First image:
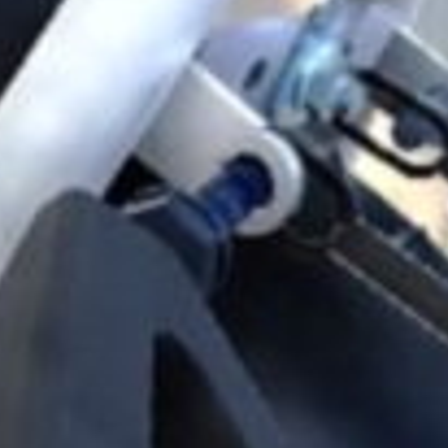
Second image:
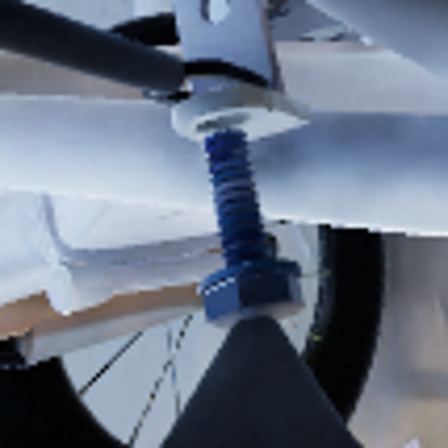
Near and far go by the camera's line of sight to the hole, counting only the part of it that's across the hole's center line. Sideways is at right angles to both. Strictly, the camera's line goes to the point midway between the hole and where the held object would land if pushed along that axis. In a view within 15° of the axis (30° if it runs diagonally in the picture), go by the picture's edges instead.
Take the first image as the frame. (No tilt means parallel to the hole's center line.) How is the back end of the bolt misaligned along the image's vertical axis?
Tilted down
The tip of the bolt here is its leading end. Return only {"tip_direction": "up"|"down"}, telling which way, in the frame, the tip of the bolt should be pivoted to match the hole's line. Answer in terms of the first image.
{"tip_direction": "down"}
